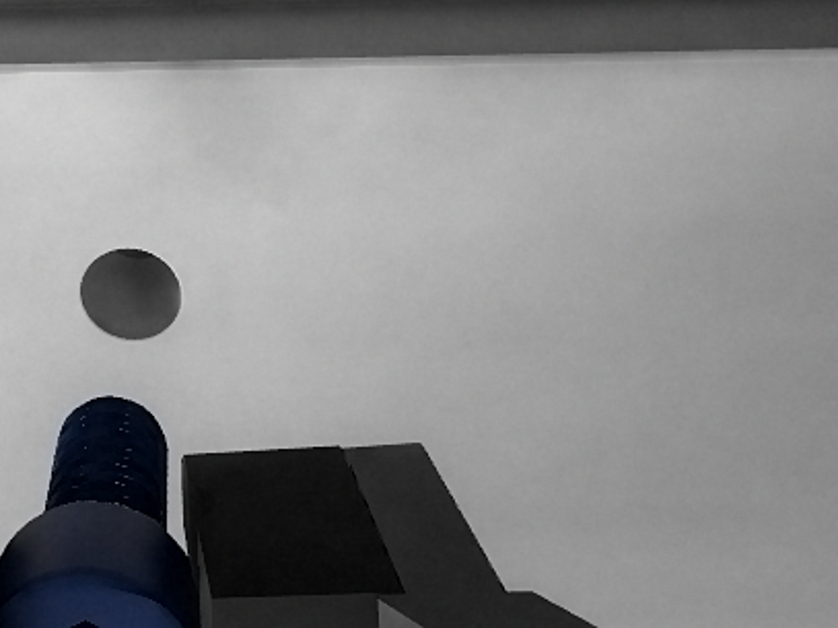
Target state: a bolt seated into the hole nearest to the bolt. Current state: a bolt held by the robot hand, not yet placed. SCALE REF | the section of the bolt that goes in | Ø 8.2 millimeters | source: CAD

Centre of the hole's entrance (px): (130, 294)
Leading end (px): (112, 447)
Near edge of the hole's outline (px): (135, 250)
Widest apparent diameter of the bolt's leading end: 113 px
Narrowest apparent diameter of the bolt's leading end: 105 px
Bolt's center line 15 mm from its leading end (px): (101, 557)
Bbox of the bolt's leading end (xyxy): [57, 392, 168, 502]
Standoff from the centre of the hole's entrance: 21.7 mm
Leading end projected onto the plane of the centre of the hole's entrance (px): (127, 288)
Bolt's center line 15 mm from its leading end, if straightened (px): (96, 603)
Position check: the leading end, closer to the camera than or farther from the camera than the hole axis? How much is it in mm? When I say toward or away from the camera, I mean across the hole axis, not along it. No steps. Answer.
0.6 mm closer
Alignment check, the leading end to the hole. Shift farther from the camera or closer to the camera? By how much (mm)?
0.6 mm farther
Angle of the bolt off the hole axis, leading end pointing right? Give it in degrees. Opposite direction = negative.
0
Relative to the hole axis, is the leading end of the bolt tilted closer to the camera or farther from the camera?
Farther
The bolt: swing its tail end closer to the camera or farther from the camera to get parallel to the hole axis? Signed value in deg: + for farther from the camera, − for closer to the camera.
12
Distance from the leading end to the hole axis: 0.7 mm
